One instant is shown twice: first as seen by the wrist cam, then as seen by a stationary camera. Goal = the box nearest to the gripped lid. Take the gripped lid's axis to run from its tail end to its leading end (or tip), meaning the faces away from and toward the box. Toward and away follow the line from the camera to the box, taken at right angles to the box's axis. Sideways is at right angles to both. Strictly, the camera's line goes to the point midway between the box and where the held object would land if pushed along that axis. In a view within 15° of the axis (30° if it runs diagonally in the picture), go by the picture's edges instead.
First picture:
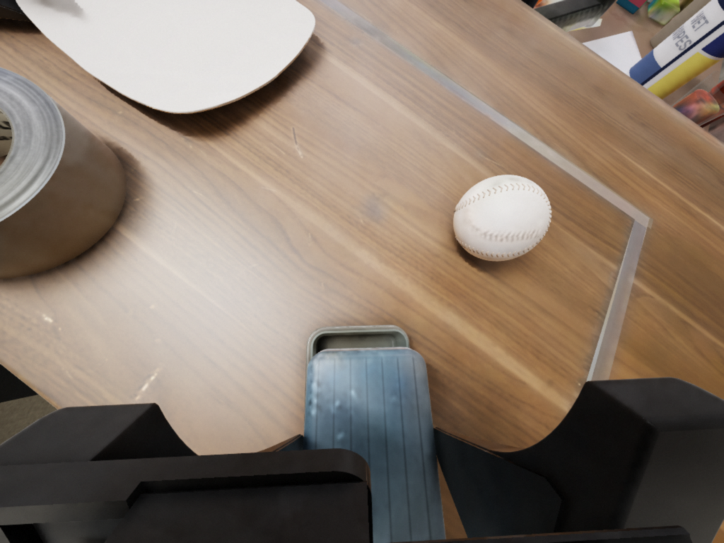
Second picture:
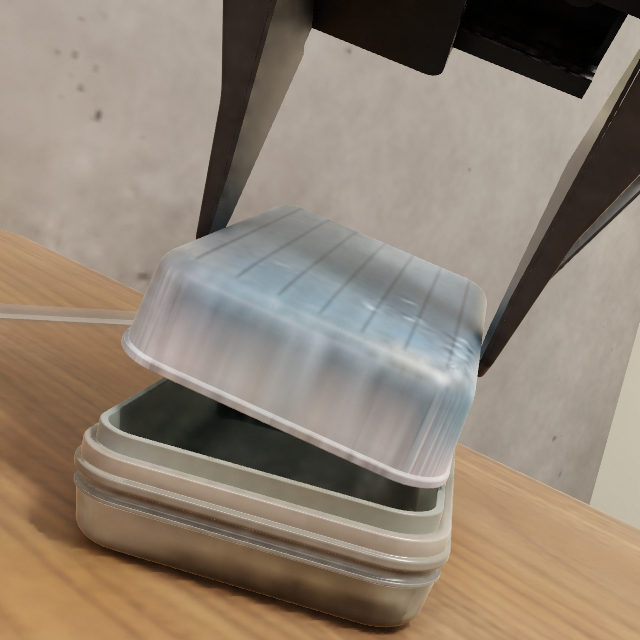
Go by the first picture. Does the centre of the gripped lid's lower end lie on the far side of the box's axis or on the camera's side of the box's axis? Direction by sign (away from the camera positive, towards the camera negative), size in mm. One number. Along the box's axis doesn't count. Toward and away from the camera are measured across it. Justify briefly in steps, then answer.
The first picture: leading end at (368, 447), box at (363, 415)
The second picture: leading end at (323, 353), box at (307, 408)
Let g be the gap along the axis, d the offset away from the first picture's camera, and s the offset to the right in the first picture
s ≈ -5.4 mm
In the first picture it looks 16.6 mm out along the axis: 0.33 g + 0.94 d + 0.04 s = 16.6
In the second picture it looks 15.3 mm out along the axis: 0.97 g + 0.24 d - 0.08 s = 15.3
Solving: g = 11.9 mm, d = 13.7 mm
=> 13.7
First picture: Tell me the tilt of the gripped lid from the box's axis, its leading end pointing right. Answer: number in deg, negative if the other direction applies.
6
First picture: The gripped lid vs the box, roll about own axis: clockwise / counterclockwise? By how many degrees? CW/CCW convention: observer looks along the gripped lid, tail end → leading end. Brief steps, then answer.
Across its leading end, its midline runs from (306, 449) to (430, 445)
Matched to the box, that would run from (306, 450) to (430, 444)
So it's rolled about 1° clockwise
=> clockwise, 1 degree
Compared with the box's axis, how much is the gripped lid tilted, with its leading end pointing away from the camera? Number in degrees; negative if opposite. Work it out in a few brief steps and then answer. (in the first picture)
Leading end at (368, 447)
20 mm back along its center line: (369, 461)
If it were straight, that would be at (375, 465)
The difference has a component of 6.5 px towards the camera
At about 2.03 px/mm, that's 6.5 / 2.03 = 3.2 mm
Its tail end leans asin(3.2 / 20) = 9° that way, so its leading end points away from the camera
=> 9
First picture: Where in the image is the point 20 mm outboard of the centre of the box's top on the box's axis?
(368, 426)
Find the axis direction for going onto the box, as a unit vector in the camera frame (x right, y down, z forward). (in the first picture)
[-0.17, 0.26, 0.95]
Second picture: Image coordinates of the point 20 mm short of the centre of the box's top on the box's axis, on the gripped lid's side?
(325, 333)
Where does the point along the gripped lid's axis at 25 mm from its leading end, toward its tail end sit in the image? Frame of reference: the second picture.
(358, 269)
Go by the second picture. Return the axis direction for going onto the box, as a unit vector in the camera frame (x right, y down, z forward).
[-0.23, 0.96, 0.16]
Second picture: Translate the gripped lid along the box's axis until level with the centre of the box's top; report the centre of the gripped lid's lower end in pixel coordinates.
(313, 395)
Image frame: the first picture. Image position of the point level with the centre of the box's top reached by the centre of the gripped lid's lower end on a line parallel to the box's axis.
(365, 439)
